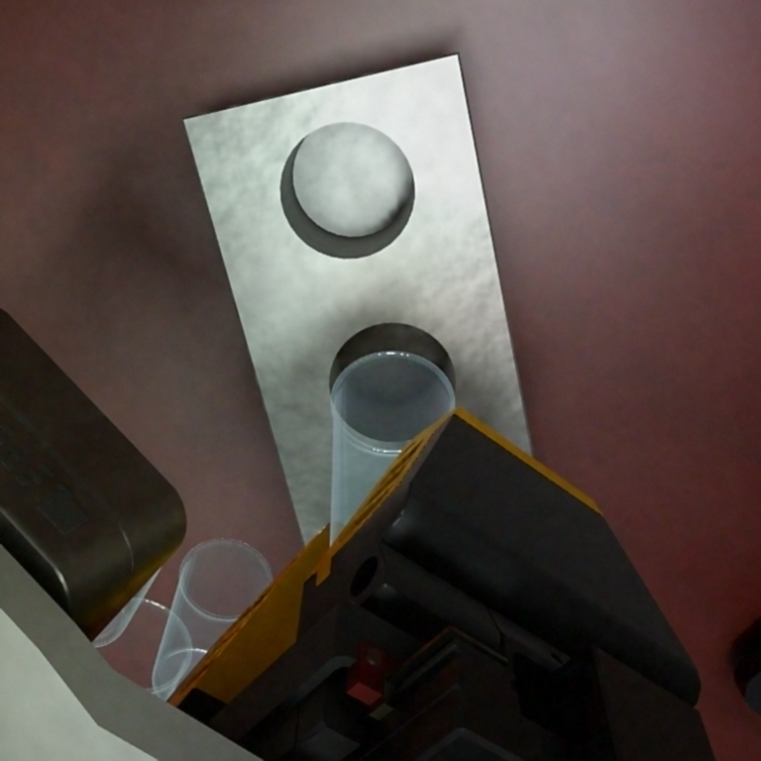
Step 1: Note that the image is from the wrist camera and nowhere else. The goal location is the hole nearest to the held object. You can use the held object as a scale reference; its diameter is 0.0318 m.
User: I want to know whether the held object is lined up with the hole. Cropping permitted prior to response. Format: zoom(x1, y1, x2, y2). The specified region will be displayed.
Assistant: zoom(250, 240, 500, 490)
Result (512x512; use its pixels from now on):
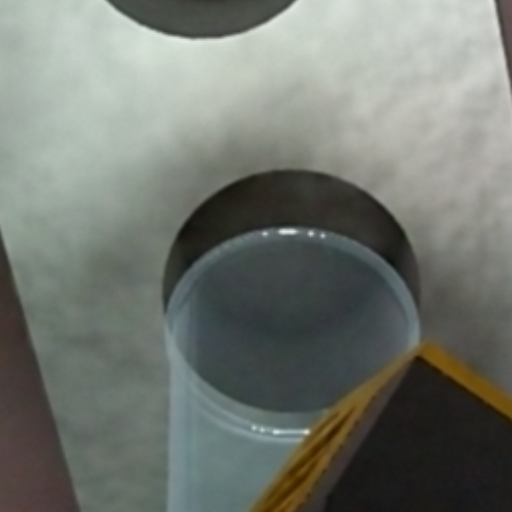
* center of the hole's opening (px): [291, 293]
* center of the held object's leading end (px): [291, 333]
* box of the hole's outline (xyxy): [162, 169, 420, 413]
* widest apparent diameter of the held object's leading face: 254 px
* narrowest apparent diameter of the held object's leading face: 209 px
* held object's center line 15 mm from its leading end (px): [289, 405]
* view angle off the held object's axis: 35°
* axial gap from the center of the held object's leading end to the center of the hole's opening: 0.0155 m
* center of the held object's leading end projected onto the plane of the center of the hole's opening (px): [291, 292]
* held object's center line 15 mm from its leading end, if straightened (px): [292, 378]
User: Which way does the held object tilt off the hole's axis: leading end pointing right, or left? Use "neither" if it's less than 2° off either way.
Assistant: neither
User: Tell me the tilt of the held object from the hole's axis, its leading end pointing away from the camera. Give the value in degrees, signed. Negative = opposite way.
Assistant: -14
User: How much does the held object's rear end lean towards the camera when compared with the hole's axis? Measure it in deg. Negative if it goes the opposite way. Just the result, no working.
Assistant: -14
